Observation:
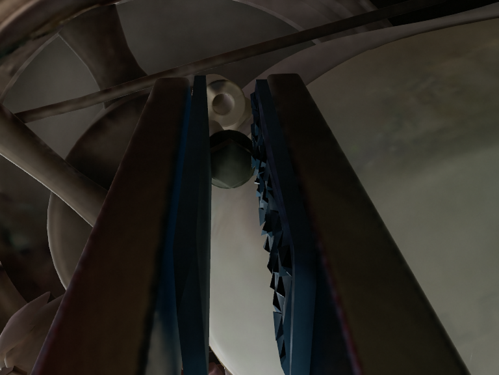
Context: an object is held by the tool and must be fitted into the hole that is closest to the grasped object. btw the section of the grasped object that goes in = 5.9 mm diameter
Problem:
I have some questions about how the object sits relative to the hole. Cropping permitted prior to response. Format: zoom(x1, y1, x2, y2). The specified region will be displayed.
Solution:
zoom(140, 60, 250, 170)
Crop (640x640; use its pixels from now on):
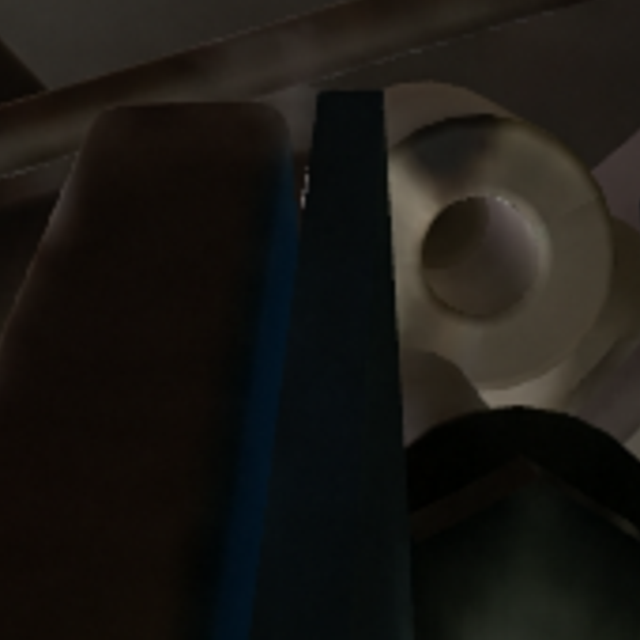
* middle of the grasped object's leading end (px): (411, 411)
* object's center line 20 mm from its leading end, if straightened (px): (464, 500)
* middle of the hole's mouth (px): (481, 256)

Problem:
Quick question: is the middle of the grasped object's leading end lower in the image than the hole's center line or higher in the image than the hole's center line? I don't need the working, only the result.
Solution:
lower

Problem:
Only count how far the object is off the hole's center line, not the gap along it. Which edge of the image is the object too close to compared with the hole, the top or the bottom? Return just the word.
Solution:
bottom
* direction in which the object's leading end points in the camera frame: [-0.17, -0.28, 0.95]
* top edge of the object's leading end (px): (410, 345)
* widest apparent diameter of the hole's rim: 120 px
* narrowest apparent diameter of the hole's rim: 117 px
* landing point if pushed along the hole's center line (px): (359, 324)

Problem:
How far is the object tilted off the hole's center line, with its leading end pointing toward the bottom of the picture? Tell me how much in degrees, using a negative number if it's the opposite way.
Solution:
0
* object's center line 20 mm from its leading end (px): (463, 498)
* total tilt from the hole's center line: 0 degrees
